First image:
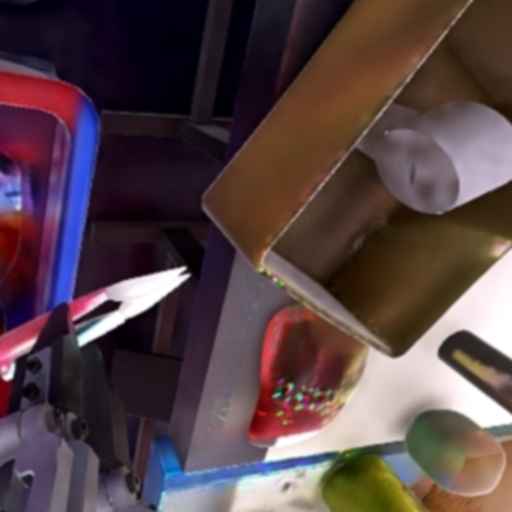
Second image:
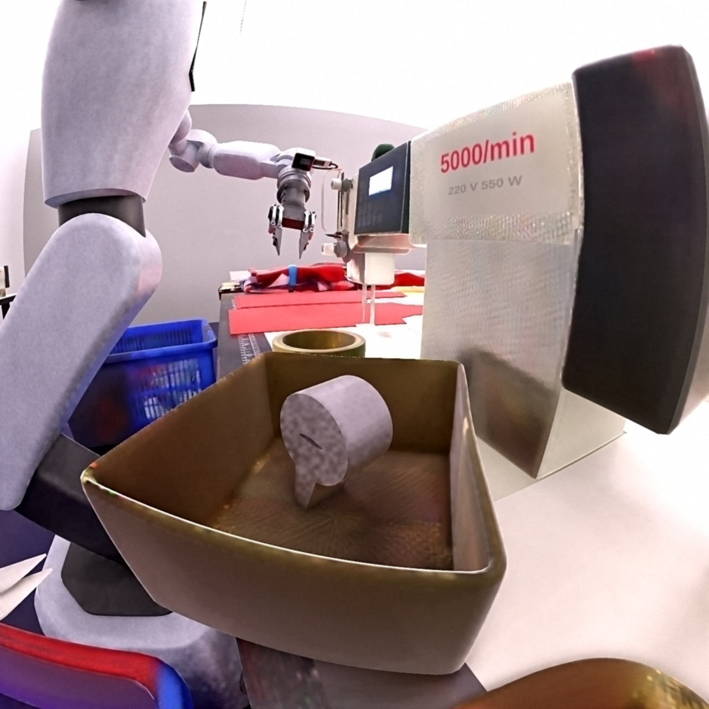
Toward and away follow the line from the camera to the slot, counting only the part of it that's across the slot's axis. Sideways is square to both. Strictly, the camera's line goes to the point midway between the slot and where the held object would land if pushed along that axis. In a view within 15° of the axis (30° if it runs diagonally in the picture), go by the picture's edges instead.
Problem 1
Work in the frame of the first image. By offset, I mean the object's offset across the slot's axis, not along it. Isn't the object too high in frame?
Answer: Yes
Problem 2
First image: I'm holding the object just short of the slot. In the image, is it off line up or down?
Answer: up
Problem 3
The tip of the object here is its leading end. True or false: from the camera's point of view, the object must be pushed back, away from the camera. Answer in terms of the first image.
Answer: False
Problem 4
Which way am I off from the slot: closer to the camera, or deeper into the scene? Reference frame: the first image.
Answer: Deeper into the scene.
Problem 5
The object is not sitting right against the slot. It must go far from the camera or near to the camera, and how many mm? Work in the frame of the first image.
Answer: Near to the camera, by 2.5 mm.
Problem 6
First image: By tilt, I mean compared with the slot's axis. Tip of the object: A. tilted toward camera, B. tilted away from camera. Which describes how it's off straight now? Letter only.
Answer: A
